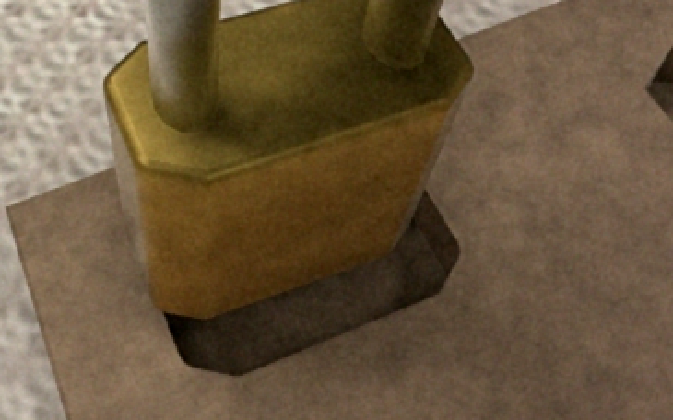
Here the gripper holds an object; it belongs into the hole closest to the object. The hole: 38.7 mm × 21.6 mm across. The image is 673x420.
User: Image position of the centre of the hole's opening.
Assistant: (304, 262)
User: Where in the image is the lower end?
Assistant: (269, 229)
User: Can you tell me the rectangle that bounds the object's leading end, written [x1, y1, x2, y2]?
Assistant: [130, 150, 407, 319]
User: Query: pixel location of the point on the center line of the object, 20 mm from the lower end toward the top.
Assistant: (282, 139)
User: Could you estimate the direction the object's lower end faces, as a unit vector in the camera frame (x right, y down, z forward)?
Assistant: [-0.03, 0.53, 0.85]
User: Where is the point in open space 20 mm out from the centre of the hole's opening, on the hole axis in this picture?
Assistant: (304, 183)
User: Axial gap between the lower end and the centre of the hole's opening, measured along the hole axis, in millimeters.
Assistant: 2.6 mm
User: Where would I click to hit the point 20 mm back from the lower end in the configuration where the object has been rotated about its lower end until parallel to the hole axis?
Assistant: (262, 144)
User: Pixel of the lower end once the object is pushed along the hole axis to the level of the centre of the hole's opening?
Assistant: (270, 238)
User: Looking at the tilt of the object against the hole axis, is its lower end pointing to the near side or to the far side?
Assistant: near side
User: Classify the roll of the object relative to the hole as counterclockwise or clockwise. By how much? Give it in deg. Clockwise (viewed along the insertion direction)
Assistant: 0 deg
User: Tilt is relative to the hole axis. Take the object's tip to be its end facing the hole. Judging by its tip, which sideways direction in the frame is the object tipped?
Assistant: Left
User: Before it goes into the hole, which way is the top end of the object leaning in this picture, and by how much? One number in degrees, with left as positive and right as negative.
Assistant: -6°
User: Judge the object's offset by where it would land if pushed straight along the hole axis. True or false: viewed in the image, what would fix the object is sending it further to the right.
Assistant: True
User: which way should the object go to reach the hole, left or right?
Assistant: right
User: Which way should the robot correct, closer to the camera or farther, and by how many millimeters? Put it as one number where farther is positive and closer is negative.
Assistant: -3.7 mm
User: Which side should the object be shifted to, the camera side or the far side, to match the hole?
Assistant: The camera side, 3.7 mm.
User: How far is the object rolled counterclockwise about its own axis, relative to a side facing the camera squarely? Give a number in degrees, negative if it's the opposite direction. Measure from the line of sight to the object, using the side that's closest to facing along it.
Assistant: 30
